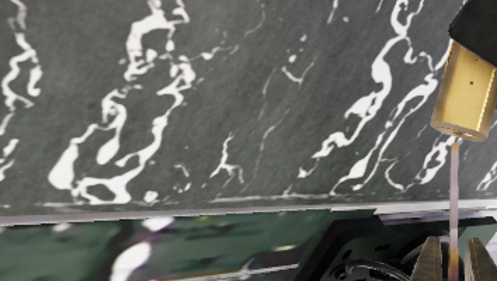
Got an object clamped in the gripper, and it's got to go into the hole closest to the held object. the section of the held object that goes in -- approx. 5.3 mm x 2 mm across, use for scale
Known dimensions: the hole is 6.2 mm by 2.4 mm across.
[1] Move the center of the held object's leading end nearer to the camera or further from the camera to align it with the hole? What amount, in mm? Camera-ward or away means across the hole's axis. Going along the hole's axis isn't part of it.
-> Hard to tell from this view: somewhere between 17.0 mm nearer and 13.0 mm further. A closer look or another angle would help.
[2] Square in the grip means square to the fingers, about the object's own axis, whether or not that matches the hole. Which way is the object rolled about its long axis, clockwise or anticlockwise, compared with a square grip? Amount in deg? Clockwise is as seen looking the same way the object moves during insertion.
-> Unclear from this view: probably between 6° clockwise and 25° anticlockwise. I'd look again from closer, or from another side.
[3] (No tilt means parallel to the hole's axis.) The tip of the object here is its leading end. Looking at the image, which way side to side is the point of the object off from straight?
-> Left
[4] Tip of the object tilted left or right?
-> Left
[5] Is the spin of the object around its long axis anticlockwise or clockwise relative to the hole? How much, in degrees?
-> Hard to tell from this view: probably between 5° clockwise and 26° anticlockwise. I'd look again from closer, or from another side.
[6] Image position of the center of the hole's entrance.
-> (457, 133)
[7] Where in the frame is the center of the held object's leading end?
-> (454, 142)
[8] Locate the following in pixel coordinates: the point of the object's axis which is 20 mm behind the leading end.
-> (453, 225)
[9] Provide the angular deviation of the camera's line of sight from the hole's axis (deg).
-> 87
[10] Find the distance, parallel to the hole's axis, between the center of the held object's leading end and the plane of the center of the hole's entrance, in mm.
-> 2.9 mm
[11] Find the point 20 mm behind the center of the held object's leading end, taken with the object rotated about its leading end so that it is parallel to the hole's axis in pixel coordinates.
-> (432, 221)
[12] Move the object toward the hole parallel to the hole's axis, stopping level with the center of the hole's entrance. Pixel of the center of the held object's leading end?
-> (458, 131)
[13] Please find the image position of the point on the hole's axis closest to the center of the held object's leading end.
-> (454, 144)
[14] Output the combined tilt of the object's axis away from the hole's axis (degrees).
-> 15
